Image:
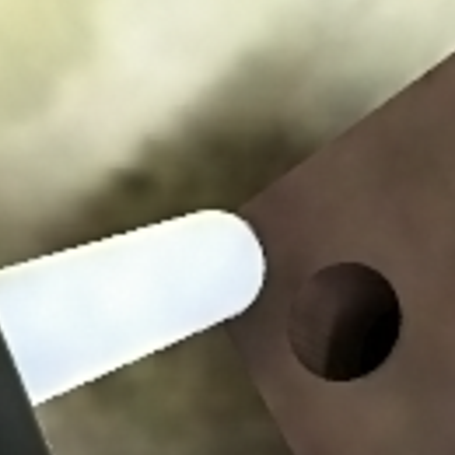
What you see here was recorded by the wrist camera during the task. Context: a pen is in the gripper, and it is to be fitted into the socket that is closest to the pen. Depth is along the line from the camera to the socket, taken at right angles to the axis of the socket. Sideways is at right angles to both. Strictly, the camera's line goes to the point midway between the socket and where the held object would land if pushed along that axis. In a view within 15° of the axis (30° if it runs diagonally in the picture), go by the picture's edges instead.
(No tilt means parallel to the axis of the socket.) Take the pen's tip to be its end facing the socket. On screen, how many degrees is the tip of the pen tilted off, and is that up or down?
15°, up
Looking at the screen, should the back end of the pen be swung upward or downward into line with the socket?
upward
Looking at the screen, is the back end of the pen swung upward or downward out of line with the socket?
downward
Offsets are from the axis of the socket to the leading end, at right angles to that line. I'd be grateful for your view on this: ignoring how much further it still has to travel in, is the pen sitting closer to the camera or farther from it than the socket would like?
farther
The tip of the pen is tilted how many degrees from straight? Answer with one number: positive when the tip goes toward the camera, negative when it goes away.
-14°
